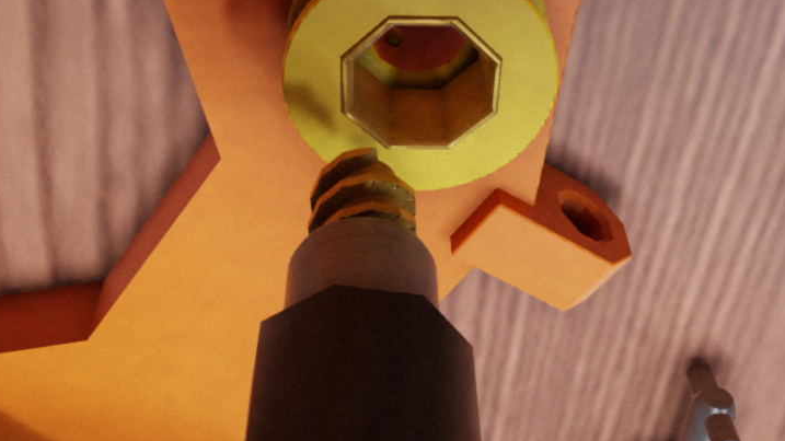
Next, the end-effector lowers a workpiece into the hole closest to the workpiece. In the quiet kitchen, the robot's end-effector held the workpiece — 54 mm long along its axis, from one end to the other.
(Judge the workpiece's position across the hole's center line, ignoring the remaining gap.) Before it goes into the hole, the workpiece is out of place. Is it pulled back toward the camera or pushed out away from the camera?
Pushed out
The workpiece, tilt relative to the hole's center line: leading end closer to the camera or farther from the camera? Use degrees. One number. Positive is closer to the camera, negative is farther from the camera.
0
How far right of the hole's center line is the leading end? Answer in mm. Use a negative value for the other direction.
-7
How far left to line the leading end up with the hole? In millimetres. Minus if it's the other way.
-7
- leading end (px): (364, 182)
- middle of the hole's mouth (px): (420, 87)
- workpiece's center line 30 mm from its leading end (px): (360, 379)
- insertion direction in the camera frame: [-0.03, -0.59, 0.80]
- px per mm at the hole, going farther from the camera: 6.8
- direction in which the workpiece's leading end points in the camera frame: [-0.02, -0.60, 0.80]
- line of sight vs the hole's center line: 34 deg
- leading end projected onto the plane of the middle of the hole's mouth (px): (364, 131)
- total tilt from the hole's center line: 0 deg
